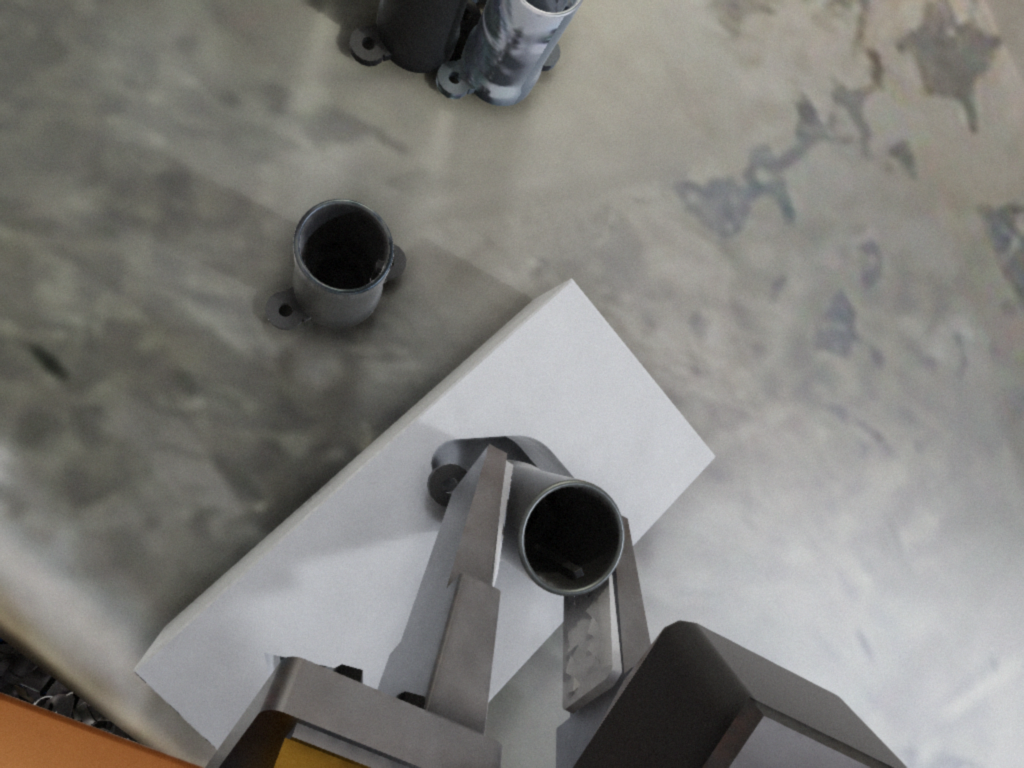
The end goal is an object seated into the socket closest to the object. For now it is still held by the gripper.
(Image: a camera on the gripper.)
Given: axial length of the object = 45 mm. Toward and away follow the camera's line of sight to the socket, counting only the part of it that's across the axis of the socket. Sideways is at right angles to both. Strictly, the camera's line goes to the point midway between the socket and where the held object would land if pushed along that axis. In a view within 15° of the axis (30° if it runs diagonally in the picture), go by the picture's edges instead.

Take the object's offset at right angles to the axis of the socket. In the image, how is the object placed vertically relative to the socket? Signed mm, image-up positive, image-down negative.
-5.7 mm
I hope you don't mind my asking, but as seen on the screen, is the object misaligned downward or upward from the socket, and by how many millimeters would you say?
Downward, 5.7 mm
